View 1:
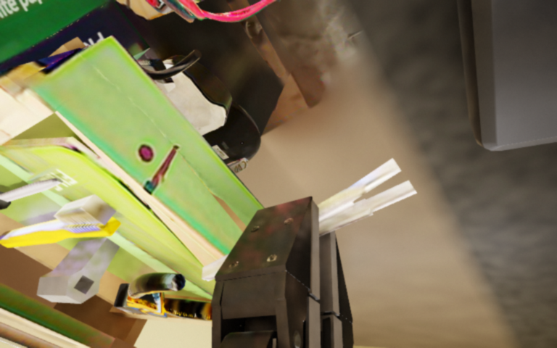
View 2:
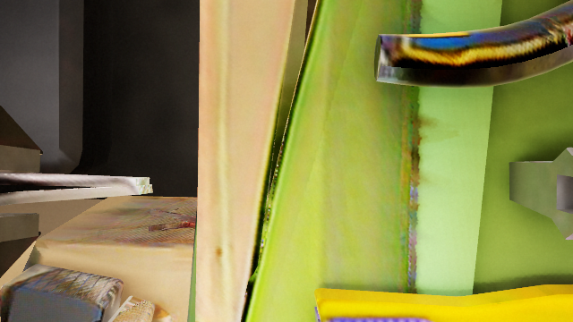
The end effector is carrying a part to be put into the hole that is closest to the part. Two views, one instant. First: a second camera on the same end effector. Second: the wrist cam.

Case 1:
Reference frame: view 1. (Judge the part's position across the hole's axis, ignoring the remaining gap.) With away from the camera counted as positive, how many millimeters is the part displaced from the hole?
6 mm
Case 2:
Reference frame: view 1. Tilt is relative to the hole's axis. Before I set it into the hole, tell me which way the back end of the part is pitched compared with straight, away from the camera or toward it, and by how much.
Away from the camera by 7.5°
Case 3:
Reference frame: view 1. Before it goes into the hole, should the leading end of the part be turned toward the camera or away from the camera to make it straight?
away
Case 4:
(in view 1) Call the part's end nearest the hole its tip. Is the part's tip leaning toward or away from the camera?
It's leaning toward the camera.
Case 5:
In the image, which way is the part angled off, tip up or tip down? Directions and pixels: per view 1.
Tip down
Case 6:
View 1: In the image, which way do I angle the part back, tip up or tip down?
Tip up
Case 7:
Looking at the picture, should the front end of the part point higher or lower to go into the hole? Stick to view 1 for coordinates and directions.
higher
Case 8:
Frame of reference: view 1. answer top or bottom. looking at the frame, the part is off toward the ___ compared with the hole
top
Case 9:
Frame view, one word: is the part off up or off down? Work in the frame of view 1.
up
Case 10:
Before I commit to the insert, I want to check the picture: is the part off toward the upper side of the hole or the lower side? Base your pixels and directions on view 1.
It's off toward the upper side in the picture.
